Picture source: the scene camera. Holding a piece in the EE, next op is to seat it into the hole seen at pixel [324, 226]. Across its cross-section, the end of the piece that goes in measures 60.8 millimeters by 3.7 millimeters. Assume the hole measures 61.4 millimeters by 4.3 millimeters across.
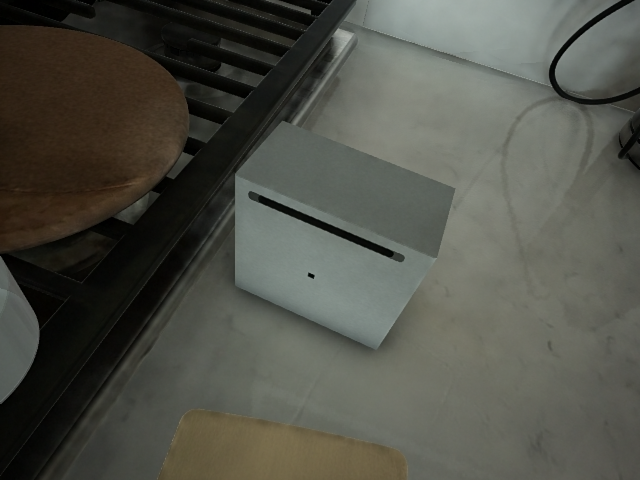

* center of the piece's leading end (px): (293, 425)
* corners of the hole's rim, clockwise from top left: (258, 194), (394, 252), (391, 258), (257, 201)
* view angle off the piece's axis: 80 degrees
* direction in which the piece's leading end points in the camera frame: [0.18, -0.80, 0.57]
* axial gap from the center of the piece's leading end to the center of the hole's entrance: 0.0785 m
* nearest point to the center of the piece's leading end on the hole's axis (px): (224, 403)
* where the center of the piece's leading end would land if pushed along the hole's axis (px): (377, 228)
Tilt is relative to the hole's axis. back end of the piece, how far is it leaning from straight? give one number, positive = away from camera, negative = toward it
+4°
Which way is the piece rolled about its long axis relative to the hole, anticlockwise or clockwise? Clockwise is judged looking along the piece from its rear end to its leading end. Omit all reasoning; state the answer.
anticlockwise
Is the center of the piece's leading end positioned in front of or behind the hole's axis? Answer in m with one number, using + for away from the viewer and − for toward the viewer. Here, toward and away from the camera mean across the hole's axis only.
-0.0126
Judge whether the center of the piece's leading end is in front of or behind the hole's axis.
in front
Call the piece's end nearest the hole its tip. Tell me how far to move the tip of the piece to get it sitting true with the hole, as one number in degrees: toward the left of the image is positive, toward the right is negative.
-13°
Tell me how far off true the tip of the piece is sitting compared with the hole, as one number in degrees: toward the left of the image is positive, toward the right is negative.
13°
